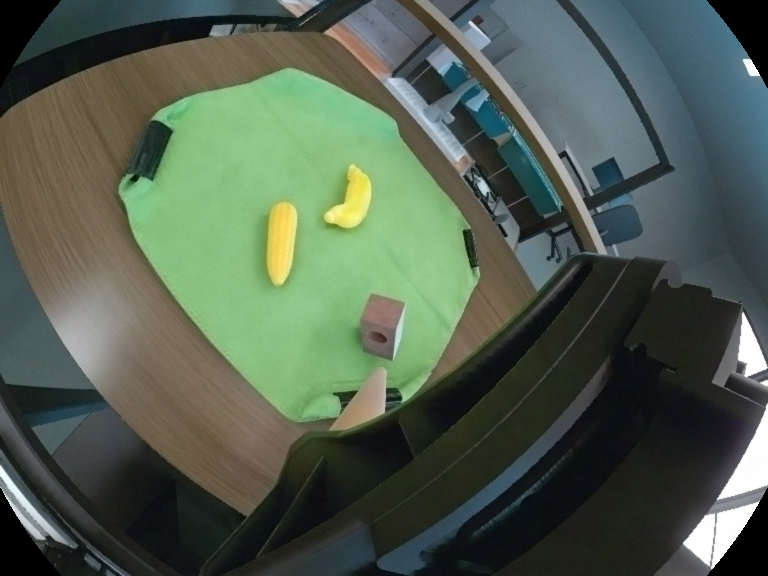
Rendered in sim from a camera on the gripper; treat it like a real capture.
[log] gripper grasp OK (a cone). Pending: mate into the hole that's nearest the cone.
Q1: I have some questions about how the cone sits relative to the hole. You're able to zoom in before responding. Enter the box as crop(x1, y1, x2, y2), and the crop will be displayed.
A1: crop(290, 320, 450, 480)
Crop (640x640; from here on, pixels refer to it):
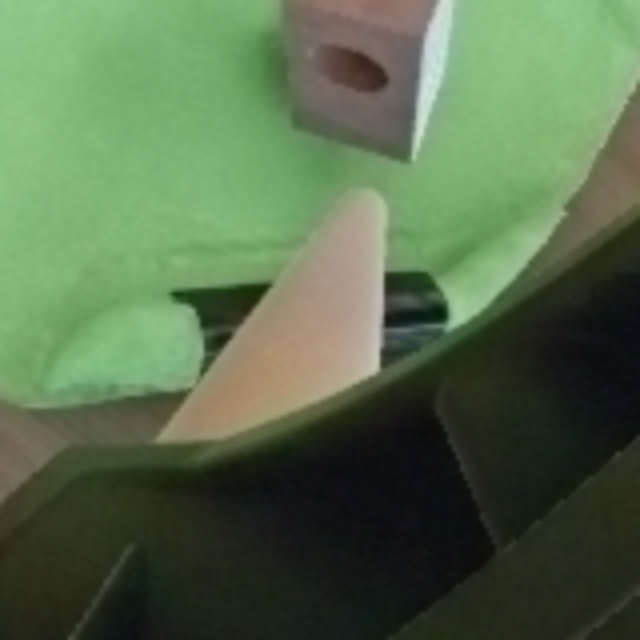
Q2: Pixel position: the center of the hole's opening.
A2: (348, 68)
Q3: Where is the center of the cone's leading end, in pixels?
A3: (368, 192)
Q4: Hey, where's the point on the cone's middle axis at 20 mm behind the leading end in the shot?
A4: (323, 314)
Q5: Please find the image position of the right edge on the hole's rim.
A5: (388, 83)
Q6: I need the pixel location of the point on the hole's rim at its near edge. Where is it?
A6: (354, 50)
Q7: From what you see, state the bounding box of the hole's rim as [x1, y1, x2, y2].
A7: [308, 45, 389, 91]
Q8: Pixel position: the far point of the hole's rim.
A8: (343, 86)
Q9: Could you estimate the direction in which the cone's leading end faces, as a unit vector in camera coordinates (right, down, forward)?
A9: [0.27, -0.55, 0.79]
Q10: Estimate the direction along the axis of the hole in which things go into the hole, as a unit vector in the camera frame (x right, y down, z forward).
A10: [0.31, -0.75, 0.58]
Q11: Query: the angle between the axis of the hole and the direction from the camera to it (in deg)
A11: 63.6
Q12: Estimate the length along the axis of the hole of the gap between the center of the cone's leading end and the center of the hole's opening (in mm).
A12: 21.3
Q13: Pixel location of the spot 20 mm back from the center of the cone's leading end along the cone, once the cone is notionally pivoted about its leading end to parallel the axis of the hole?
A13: (317, 331)
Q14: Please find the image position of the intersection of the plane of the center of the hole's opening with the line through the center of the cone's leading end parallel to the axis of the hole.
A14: (416, 58)
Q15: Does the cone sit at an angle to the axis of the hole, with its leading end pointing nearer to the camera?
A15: No
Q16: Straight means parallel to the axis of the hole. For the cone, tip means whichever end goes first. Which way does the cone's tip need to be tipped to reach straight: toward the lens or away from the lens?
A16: Toward the lens, by 16.7°.
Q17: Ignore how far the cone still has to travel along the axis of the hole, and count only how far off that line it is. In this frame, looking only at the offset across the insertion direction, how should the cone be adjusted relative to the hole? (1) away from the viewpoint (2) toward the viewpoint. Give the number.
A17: 1
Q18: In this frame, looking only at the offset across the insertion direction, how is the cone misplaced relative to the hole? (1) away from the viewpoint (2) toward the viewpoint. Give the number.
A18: 2
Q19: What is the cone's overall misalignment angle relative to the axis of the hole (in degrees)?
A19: 16.7
